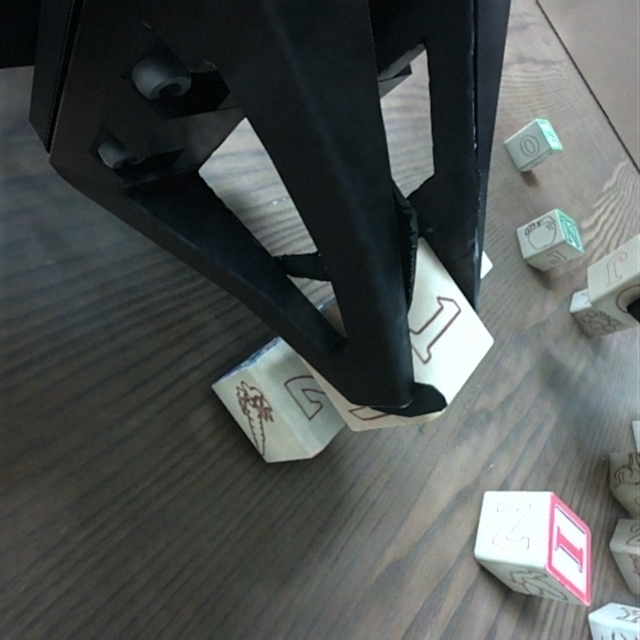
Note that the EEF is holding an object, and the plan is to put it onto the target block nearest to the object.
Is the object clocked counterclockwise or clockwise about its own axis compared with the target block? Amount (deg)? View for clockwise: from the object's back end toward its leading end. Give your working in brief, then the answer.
Across its leading end, its midline runs from (318, 306) to (382, 396)
Matched to the target block, that would run from (318, 306) to (382, 396)
So it's rolled about 0°
Answer: 0°

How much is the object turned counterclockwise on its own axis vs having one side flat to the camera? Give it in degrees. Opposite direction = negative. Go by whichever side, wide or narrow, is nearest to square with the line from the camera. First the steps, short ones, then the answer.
Across its leading end, its midline runs from (318, 306) to (382, 396)
Square to the camera, that would run from (328, 301) to (373, 403)
So it's rolled about 15° counterclockwise
Answer: 15

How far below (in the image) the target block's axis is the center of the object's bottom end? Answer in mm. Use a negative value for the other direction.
-3.6

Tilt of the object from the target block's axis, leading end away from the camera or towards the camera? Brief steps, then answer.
If it were straight, the object would be seen about 43° from end-on
It's seen about 38° from end-on
Its back end leans 43 - 38 = 5° towards the camera, so its leading end points away from the camera
Answer: Away

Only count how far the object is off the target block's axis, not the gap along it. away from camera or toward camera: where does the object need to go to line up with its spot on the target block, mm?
toward camera, 5.5 mm

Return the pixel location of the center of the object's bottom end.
(350, 351)

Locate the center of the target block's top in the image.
(317, 379)

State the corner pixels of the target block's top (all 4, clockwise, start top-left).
(250, 362), (317, 312), (373, 392), (318, 456)

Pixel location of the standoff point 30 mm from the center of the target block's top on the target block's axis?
(391, 350)

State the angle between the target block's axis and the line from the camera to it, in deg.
37°

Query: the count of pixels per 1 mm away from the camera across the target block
2.8

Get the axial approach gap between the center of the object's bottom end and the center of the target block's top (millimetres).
11.2 mm

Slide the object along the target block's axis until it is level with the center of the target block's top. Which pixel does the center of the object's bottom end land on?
(326, 362)

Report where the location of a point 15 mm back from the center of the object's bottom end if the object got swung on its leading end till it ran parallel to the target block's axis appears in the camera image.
(389, 335)
